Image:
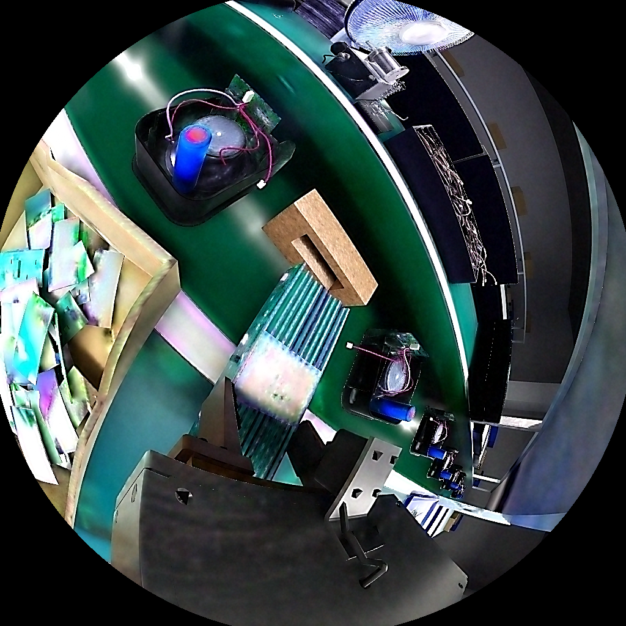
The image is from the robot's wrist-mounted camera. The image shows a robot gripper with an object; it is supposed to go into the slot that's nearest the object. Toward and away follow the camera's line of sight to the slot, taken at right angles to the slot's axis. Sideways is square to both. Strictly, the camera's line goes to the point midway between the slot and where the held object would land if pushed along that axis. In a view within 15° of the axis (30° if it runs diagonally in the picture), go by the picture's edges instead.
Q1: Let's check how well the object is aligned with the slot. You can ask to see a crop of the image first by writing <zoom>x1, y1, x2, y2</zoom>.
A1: <zoom>160, 80, 510, 430</zoom>
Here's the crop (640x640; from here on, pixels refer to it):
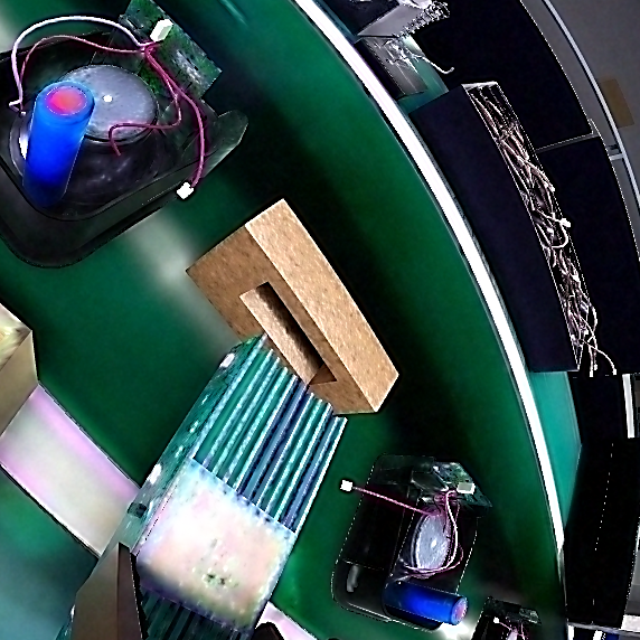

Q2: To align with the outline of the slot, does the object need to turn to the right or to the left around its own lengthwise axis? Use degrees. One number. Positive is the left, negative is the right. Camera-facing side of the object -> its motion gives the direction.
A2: -0.5

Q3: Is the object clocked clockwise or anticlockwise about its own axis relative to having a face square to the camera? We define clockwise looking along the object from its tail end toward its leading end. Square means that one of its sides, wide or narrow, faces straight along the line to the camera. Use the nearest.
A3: clockwise

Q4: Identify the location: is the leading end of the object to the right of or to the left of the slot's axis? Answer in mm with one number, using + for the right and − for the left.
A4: +15.5

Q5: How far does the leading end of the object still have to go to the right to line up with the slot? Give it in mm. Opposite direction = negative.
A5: -15.5

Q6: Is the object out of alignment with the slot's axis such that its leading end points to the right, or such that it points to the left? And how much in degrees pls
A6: 9.1° left

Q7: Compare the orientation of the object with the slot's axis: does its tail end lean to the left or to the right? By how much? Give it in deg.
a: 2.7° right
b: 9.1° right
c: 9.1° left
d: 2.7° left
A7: b
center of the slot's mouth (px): [289, 337]
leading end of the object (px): [292, 382]
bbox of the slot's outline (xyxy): [238, 281, 339, 385]
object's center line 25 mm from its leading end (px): [270, 425]
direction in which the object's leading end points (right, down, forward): [0.41, -0.79, 0.45]
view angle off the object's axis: 56.9°
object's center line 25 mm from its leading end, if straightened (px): [262, 420]
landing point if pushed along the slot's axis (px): [316, 354]
